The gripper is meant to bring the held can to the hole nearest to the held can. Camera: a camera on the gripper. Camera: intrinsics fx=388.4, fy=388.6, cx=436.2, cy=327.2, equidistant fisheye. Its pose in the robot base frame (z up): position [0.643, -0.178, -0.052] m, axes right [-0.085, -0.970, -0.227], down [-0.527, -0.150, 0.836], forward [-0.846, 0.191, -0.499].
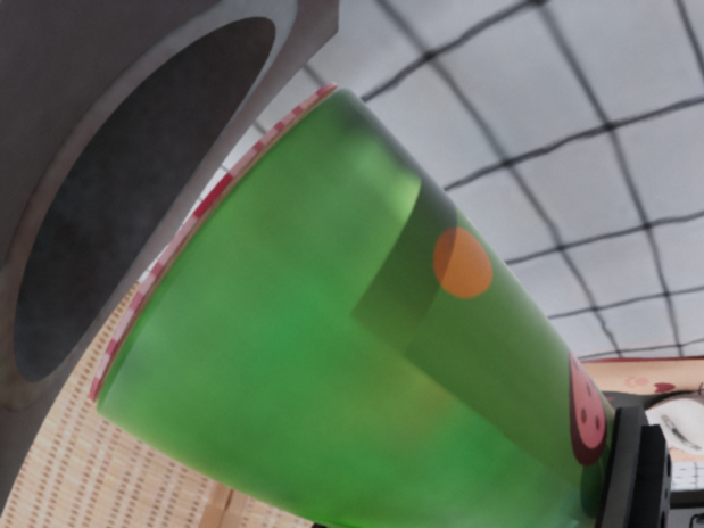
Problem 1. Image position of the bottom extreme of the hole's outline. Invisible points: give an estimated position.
[53, 371]

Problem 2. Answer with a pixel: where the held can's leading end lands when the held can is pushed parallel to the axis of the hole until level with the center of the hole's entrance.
[146, 193]

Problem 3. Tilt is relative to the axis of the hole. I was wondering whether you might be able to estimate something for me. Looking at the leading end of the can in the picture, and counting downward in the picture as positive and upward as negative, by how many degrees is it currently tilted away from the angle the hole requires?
-4°

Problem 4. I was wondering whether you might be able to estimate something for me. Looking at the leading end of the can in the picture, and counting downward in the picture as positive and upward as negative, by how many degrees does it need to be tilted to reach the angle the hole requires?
+4°

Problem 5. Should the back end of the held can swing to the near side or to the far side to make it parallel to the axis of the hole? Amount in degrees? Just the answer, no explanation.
0°

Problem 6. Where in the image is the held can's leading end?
[198, 231]

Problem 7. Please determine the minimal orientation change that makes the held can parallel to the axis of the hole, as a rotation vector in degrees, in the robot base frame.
[2, -3, 2]

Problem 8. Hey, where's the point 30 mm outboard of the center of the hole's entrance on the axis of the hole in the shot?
[277, 293]

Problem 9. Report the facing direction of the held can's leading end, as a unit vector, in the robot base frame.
[0.81, 0.58, -0.06]

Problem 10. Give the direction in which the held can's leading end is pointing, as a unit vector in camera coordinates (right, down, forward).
[-0.62, -0.56, -0.55]

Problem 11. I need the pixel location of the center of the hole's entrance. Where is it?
[142, 197]

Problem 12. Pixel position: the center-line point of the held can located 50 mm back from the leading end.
[393, 382]

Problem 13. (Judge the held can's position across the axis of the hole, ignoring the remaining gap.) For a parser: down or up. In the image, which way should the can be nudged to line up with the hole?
down

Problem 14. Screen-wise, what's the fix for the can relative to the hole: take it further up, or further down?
Take it further down on the screen.

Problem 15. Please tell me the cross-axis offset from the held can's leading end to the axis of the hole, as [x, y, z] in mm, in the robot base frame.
[0.2, -0.2, 1.2]
